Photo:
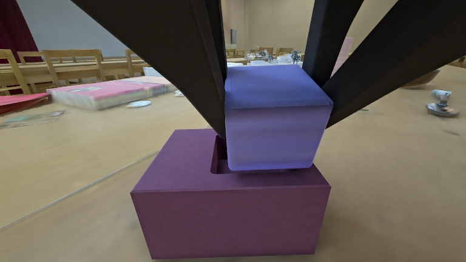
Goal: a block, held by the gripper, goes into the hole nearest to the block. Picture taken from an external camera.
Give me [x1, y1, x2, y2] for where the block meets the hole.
[170, 30, 390, 250]
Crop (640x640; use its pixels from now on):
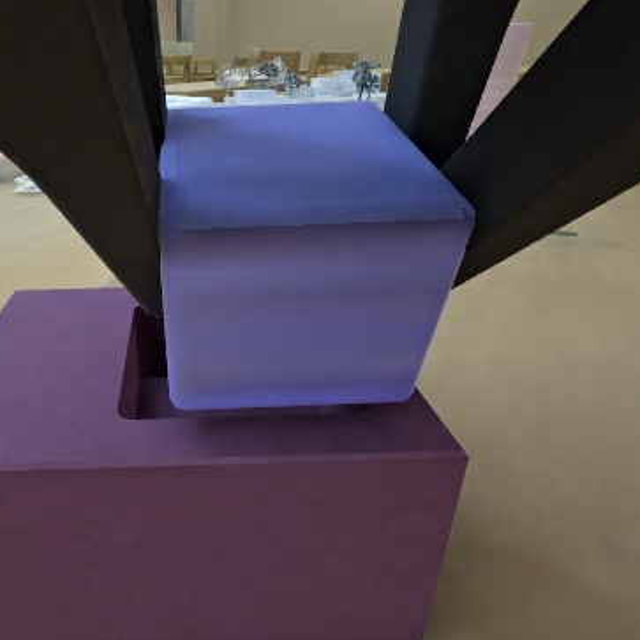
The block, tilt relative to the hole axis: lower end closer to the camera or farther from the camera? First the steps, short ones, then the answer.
If it were straight, the block would be seen about 63° from end-on
It's seen about 48° from end-on
Its upper end leans 63 - 48 = 15° closer to the camera, so its lower end points farther from the camera
Answer: farther
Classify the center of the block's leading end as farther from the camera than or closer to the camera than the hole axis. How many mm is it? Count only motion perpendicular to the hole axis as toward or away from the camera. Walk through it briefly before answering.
Lower end at (271, 325), hole at (231, 348)
Gap along the axis ≈ 6.1 mm
Pushed straight in, it lands at (269, 363)
Its miss has a component of 13.1 px closer to the camera
Scale that way ≈ 3.43 px/mm
Offset = 13.1 / 3.43 = 3.8 mm
Answer: closer, 3.8 mm
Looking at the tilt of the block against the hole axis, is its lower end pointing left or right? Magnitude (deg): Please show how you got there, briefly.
Lower end at (271, 325)
20 mm back along its center line: (284, 197)
If it were straight, that would be at (279, 182)
The difference has a component of 4.3 px right
At about 8.46 px/mm, that's 4.3 / 8.46 = 0.5 mm
Its upper end leans asin(0.5 / 20) = 1° that way, so its lower end points left
Answer: left, 1°
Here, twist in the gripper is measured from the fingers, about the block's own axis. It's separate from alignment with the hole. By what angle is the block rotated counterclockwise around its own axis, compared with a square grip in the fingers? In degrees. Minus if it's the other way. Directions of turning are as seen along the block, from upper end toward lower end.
1
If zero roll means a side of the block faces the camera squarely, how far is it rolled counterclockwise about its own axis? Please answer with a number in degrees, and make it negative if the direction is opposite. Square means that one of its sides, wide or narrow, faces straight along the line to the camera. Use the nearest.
13
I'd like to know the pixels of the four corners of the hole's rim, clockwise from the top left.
(134, 304), (309, 300), (374, 412), (115, 420)
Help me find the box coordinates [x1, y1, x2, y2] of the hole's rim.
[115, 300, 374, 420]
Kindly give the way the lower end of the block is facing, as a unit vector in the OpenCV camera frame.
[0.03, 0.78, 0.62]
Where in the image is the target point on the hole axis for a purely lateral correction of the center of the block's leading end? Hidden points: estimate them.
(231, 312)
